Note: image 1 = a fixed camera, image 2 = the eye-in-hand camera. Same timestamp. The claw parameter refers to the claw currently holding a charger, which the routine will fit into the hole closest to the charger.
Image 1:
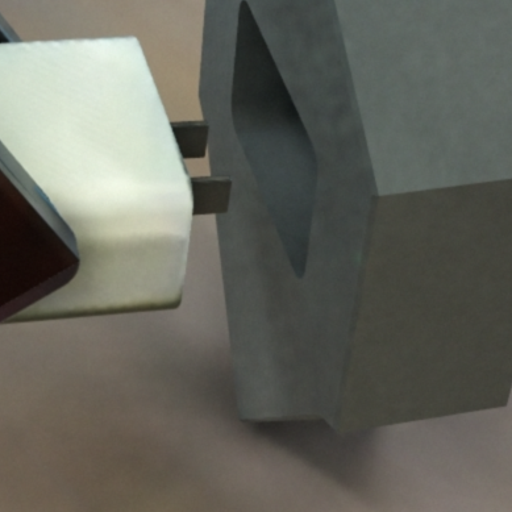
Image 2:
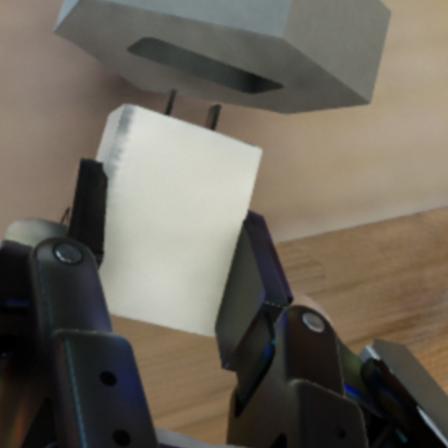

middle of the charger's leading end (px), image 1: (217, 165)
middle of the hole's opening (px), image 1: (270, 136)
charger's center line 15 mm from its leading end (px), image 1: (114, 173)
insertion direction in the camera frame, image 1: [0.97, -0.13, 0.22]
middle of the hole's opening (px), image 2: (203, 68)
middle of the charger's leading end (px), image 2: (193, 98)
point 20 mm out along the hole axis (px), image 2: (183, 141)
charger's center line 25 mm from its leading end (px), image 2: (169, 189)
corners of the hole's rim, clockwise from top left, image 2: (122, 50), (147, 35), (289, 86), (249, 94)
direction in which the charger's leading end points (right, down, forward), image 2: [0.25, -0.94, 0.23]
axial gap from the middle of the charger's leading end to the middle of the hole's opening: 7.8 mm
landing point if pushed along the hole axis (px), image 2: (201, 70)
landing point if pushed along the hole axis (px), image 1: (270, 159)
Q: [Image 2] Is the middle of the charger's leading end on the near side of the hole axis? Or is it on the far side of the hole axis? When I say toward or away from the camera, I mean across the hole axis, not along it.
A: far side
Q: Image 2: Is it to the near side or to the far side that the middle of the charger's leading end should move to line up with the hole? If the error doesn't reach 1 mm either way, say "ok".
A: near side
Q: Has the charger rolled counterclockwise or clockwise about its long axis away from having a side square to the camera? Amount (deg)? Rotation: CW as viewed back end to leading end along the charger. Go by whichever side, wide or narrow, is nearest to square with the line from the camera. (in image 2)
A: 16° clockwise
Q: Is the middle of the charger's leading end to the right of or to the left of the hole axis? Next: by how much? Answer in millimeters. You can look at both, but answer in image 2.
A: 0.3 mm left
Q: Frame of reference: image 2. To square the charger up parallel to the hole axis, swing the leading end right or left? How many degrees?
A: 0°
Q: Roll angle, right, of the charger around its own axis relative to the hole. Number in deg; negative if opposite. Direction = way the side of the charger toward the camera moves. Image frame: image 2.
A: -2
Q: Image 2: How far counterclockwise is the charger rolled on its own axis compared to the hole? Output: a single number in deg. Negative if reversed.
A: 2
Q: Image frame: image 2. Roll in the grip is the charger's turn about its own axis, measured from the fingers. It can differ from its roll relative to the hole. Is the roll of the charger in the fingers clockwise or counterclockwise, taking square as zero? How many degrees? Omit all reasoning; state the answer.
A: 1° clockwise
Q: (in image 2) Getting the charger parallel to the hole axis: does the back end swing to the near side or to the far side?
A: far side
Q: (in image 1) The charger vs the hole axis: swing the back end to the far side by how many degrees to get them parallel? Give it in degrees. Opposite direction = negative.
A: 2
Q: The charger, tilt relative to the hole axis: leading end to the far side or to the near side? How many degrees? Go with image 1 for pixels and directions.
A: 2° to the far side
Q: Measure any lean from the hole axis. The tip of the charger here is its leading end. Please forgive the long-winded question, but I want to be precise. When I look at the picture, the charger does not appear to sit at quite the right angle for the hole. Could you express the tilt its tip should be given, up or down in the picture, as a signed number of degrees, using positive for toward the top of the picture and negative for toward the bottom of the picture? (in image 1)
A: +3°
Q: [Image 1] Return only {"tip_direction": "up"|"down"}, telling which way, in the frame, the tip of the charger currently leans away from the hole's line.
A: {"tip_direction": "down"}
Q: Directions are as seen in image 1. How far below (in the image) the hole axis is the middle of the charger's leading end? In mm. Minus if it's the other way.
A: 3.2
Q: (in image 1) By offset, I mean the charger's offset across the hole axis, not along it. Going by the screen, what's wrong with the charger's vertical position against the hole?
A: It's low
